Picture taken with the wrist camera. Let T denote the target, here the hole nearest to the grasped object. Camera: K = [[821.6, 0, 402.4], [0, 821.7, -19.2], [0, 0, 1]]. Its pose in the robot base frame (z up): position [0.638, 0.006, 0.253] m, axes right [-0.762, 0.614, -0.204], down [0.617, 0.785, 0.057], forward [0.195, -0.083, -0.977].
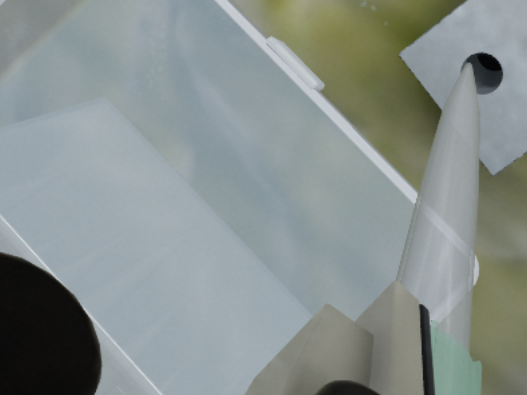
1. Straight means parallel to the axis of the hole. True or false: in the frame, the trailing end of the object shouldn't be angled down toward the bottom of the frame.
True
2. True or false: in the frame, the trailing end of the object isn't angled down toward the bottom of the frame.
False
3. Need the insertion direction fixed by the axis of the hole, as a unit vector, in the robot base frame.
[0.00, 0.00, -1.00]
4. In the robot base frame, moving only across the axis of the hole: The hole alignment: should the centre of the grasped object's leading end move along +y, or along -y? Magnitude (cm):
0.40 cm +y
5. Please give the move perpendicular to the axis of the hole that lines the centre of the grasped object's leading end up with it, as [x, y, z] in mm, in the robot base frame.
[-0.5, 4.0, 0.0]
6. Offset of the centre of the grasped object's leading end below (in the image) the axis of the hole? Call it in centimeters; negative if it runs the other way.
-0.28
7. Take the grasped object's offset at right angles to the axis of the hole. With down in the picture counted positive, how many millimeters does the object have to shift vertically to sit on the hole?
2.8 mm
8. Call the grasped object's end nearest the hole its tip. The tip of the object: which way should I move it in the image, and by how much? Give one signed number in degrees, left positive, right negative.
-5°
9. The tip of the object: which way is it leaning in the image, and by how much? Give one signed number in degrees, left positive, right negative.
5°
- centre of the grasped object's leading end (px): [468, 66]
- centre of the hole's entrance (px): [481, 73]
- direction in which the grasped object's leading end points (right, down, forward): [0.12, -0.19, 0.97]
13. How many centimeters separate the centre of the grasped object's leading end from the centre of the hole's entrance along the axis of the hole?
Hard to tell from nearly end-on: probably 0.00 to 1.00 cm. A look from the side would settle it.
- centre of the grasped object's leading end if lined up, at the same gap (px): [479, 76]
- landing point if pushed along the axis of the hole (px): [471, 63]
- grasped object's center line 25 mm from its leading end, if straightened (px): [455, 82]
